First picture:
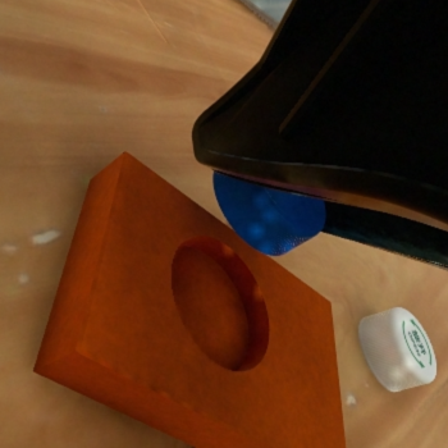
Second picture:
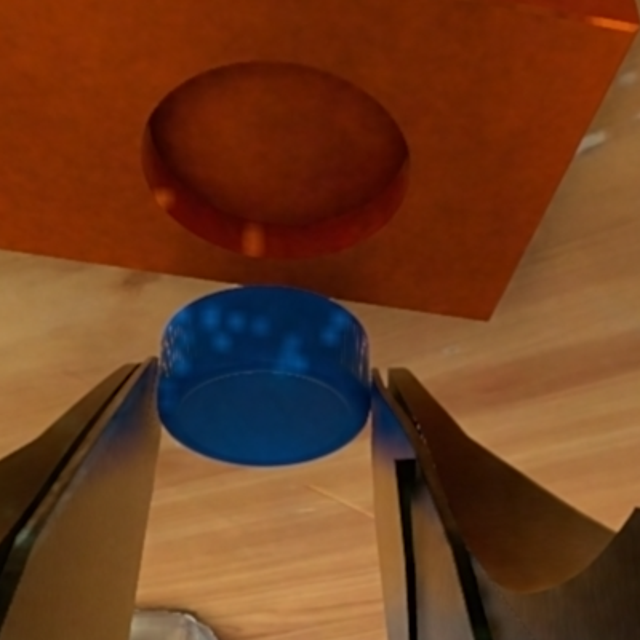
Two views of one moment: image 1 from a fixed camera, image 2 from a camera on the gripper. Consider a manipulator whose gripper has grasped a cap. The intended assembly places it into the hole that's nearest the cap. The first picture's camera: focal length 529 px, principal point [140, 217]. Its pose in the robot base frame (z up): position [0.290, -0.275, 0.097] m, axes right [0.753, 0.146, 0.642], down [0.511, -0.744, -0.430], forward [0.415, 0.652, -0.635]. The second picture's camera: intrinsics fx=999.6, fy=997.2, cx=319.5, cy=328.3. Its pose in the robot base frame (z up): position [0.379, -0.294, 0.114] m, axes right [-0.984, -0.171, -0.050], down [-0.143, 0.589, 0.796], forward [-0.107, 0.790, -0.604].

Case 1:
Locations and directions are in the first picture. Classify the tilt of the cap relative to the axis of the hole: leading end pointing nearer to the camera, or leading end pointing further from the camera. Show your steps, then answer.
Leading end at [254, 204]
10 mm back along its center line: [283, 185]
If it were straight, that would be at [285, 187]
The difference has a component of 0.8 px nearer to the camera
At about 1.72 px/mm, that's 0.8 / 1.72 = 0.5 mm
Its tail end leans asin(0.5 / 10) = 3° that way, so its leading end points further from the camera
Answer: Further
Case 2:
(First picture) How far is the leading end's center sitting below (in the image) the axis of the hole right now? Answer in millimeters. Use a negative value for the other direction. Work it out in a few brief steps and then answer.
Leading end at [254, 204], hole at [223, 300]
Gap along the axis ≈ 12.5 mm
Pushed straight in, it lands at [220, 224]
Its miss has a component of 68.5 px toward the top of the picture
Scale that way ≈ 3.75 px/mm
Offset = 68.5 / 3.75 = 18.3 mm
Answer: -18.3
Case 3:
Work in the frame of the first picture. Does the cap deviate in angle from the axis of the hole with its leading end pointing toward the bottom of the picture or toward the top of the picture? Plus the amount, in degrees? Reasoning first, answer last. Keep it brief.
Leading end at [254, 204]
10 mm back along its center line: [283, 185]
If it were straight, that would be at [285, 187]
The difference has a component of 1.9 px toward the top of the picture
At about 3.92 px/mm, that's 1.9 / 3.92 = 0.5 mm
Its tail end leans asin(0.5 / 10) = 3° that way, so its leading end points toward the bottom of the picture
Answer: 3° down
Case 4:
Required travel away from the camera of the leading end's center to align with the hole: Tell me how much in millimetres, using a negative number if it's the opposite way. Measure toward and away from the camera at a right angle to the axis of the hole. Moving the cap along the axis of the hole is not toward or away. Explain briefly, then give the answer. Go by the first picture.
The first picture: leading end at [254, 204], hole at [223, 300]
The second picture: leading end at [265, 350], hole at [275, 170]
Let g be the gap along the axis, d the offset away from the first picture's camera, and s the offset downward in the first picture
s ≈ -18.2 mm
In the first picture it looks 18.4 mm out along the axis: 0.81 g + 0.59 d + 0.05 s = 18.4
In the second picture it looks 1.4 mm across the axis (right is positive): -0.72 d - 0.69 s = 1.4
Solving: g = 12.6 mm, d = 15.5 mm
Answer: -15.5
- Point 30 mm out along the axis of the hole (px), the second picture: [255, 351]
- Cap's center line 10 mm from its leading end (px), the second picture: [264, 408]
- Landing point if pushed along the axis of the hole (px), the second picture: [272, 284]
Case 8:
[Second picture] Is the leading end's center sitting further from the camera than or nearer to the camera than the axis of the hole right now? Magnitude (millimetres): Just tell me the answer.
24.0 mm further
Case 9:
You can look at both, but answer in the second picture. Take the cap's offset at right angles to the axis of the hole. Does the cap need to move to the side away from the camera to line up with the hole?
No
